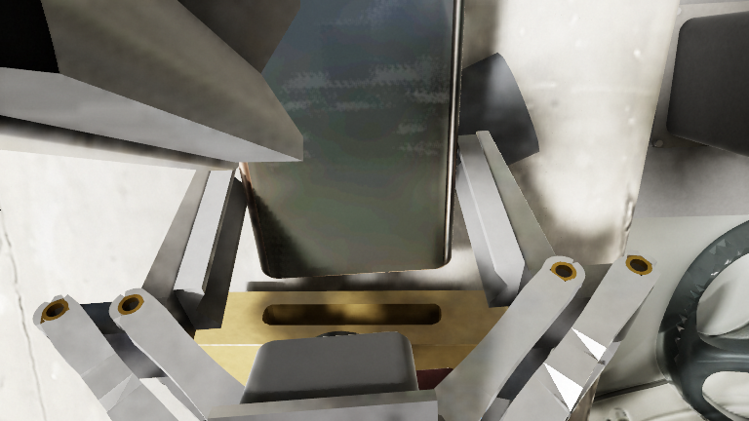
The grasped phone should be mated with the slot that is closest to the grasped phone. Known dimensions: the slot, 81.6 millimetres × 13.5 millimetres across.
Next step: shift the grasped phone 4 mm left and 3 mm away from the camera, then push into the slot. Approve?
Not yet. Roll the grasped phone 5 degrees clockwise, as seen from its tail end. Then make that move, and push it straight in.
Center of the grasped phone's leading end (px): [357, 268]
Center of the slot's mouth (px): [351, 314]
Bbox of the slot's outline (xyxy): [262, 303, 441, 325]
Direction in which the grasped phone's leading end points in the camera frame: [0.04, 0.84, 0.53]
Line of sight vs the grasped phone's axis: 51 degrees
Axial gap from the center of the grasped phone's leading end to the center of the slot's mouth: 28 mm
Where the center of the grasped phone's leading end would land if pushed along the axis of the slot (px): [361, 317]
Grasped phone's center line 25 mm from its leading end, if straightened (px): [353, 217]
